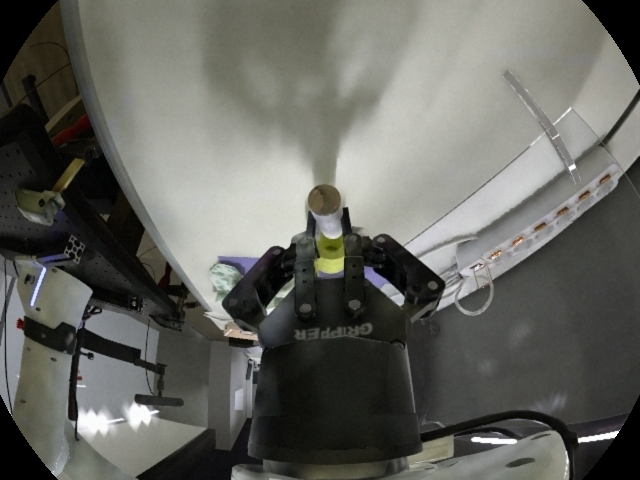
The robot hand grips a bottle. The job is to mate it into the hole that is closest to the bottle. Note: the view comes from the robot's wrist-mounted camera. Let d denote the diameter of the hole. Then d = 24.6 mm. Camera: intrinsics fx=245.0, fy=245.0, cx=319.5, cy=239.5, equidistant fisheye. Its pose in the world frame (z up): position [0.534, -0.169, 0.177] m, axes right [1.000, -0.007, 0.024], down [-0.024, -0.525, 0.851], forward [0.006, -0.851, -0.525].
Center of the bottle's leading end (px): (332, 229)
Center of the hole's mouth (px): (331, 241)
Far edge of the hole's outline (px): (332, 231)
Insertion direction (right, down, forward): [0.01, 0.52, 0.85]
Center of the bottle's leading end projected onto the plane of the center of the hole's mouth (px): (331, 241)
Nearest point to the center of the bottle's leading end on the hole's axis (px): (332, 229)
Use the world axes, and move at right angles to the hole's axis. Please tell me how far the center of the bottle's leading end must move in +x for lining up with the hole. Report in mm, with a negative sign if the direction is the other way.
-0.3
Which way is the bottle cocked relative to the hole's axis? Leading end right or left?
Right
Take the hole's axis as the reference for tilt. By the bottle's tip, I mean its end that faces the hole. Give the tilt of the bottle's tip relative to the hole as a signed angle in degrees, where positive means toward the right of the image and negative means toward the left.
+5.4°
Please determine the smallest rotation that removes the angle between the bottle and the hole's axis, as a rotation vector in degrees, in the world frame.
[-17, 0, -7]
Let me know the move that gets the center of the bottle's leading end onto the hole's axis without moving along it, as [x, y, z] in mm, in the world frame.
[-0.3, 0.0, 0.2]
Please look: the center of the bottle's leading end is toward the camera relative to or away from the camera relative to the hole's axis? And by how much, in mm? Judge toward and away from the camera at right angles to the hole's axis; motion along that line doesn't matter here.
Away, 0.2 mm
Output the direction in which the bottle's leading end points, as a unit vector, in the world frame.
[0.13, -0.95, -0.30]
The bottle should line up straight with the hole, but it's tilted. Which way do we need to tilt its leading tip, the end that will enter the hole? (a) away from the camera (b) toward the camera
b
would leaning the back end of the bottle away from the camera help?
yes
